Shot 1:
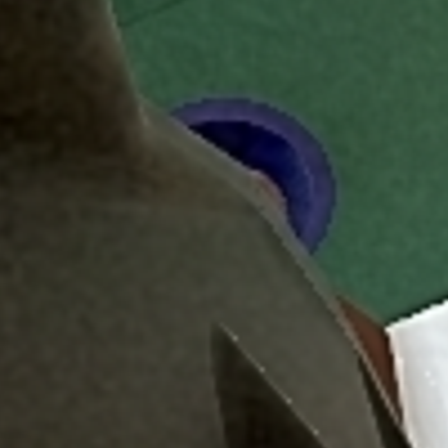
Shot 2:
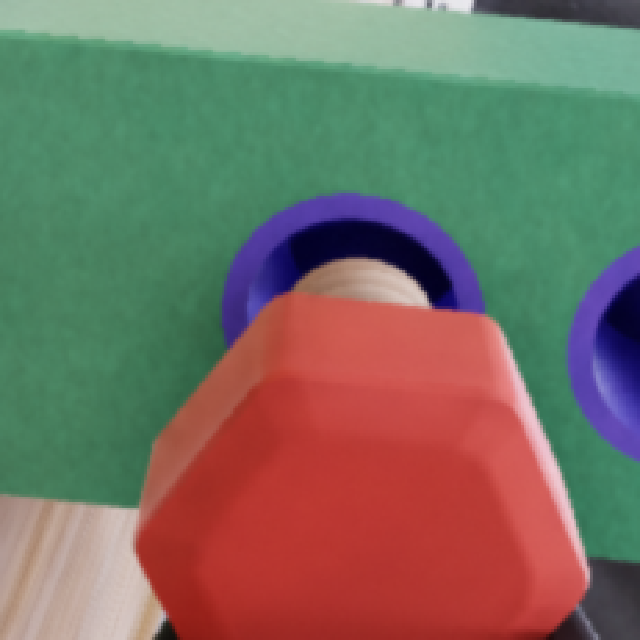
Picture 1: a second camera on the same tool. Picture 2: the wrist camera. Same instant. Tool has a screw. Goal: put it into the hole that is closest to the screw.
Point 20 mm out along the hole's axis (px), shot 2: (318, 434)
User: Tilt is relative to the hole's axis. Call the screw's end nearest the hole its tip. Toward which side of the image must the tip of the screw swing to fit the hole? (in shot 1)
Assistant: Left
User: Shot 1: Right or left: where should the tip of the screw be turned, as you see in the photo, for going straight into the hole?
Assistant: left
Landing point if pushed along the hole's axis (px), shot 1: (215, 206)
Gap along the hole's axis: 1.4 mm
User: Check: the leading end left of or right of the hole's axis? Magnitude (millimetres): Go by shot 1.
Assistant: Left, 0.4 mm
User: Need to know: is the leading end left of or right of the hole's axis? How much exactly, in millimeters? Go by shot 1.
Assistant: Left, 0.4 mm
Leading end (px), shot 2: (356, 326)
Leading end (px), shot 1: (217, 215)
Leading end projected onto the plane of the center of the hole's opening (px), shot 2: (358, 319)
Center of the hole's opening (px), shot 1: (219, 204)
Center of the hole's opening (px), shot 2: (353, 319)
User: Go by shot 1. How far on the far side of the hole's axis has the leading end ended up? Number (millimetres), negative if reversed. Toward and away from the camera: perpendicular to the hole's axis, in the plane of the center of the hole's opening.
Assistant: 0.1
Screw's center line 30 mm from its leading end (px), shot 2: (363, 534)
